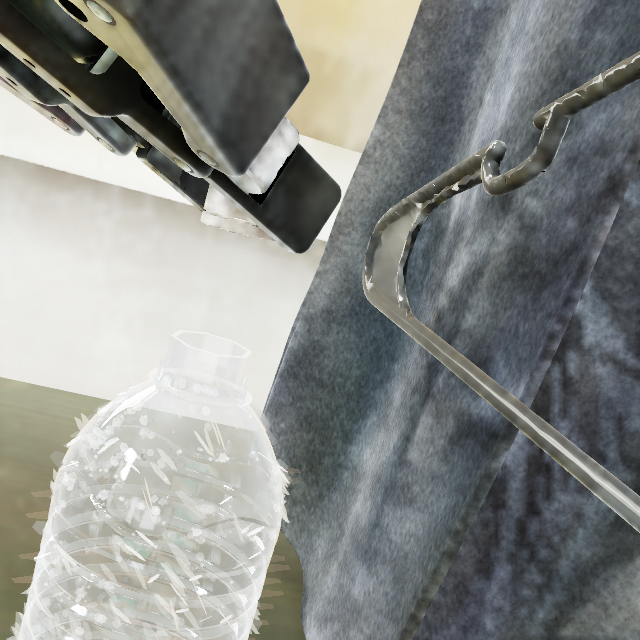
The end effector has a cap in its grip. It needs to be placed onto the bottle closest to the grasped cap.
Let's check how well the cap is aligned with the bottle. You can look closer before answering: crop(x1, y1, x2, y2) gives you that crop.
crop(100, 200, 320, 420)
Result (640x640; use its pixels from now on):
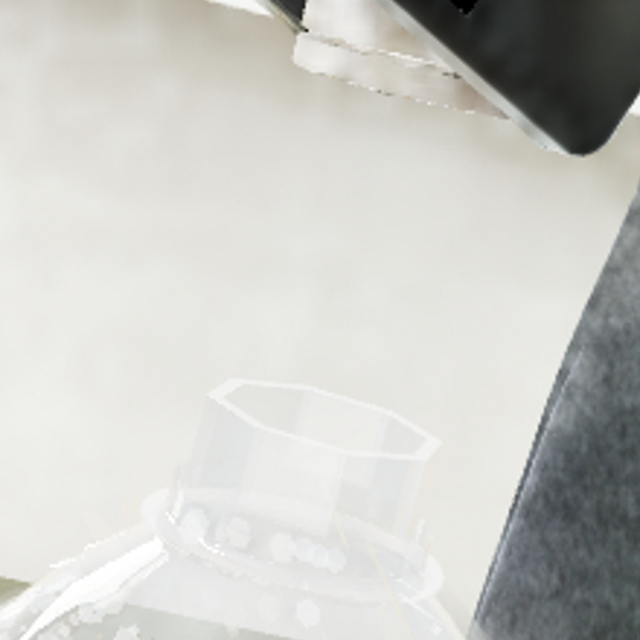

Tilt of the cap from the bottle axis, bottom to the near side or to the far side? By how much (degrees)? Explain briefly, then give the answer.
If it were straight, the cap would be seen about 84° from end-on
It's seen about 87° from end-on
Its upper end leans 87 - 84 = 3° to the far side, so its bottom points to the near side
Final answer: Near side, 3 degrees

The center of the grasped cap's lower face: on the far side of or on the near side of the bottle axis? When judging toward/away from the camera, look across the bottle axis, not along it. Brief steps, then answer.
Bottom at [440, 96], bottle at [326, 418]
Gap along the axis ≈ 32.1 mm
Pushed straight on, it lands at [355, 416]
Its miss has a component of 9.0 px to the far side
Scale that way ≈ 2.46 px/mm
Offset = 9.0 / 2.46 = 3.7 mm
Final answer: Far side

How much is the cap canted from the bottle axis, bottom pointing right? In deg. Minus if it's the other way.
2
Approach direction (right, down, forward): [-0.27, 0.95, 0.18]
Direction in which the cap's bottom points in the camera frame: [-0.23, 0.96, 0.14]
